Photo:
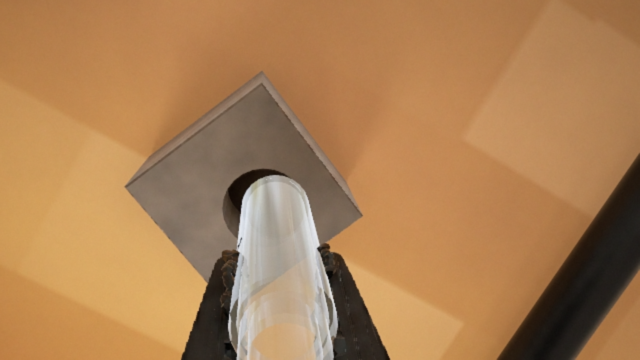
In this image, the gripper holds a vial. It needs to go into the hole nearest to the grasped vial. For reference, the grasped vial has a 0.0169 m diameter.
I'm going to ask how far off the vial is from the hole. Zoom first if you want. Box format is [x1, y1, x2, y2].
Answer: [170, 110, 380, 320]
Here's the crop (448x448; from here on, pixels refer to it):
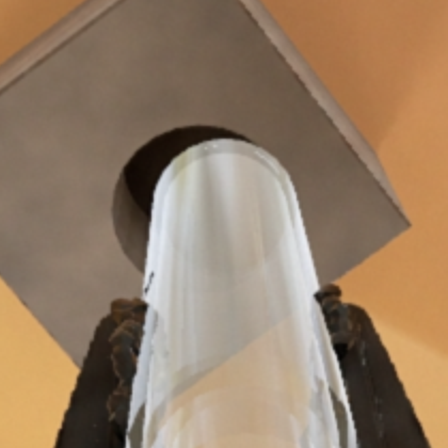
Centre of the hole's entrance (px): [200, 210]
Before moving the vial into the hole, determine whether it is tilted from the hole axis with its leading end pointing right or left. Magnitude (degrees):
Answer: 0°
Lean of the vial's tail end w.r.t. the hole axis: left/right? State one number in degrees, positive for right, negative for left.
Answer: 0
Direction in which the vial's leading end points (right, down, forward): [-0.08, -0.23, 0.97]
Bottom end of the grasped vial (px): [224, 206]
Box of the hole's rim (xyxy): [111, 124, 288, 293]
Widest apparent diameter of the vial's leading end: 143 px
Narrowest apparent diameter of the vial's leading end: 137 px
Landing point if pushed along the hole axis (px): [224, 205]
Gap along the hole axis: 0 mm
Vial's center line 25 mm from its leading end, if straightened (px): [228, 274]
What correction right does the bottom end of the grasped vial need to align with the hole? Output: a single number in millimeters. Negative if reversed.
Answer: -3
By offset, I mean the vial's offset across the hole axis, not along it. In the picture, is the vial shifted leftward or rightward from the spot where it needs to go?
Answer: It's shifted rightward.
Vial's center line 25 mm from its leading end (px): [229, 273]
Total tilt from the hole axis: 0°
